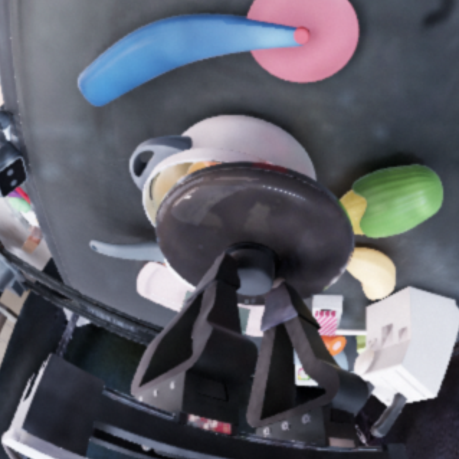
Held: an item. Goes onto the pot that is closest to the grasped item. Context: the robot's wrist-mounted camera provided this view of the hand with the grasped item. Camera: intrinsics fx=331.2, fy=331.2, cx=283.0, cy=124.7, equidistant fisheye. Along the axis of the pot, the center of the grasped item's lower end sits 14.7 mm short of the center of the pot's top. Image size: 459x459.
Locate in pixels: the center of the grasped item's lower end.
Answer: (253, 242)
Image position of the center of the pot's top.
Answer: (227, 227)
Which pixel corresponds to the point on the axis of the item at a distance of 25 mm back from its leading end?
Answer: (249, 276)
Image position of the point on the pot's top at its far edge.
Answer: (219, 267)
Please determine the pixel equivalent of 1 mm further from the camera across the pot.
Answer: 0.9
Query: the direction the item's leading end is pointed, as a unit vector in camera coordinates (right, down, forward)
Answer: [0.03, -0.45, 0.89]
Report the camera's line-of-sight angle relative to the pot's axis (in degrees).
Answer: 56°
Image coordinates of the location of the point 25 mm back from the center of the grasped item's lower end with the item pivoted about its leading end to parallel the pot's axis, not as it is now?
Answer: (245, 280)
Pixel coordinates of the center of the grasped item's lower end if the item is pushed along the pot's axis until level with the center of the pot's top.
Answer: (257, 222)
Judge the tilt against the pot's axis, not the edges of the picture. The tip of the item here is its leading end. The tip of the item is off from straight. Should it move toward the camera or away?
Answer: toward
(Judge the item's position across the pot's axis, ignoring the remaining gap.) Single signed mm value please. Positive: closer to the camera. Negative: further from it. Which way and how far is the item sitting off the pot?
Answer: 13.4
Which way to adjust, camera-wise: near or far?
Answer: Far.
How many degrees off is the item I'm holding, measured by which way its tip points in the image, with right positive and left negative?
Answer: -3°
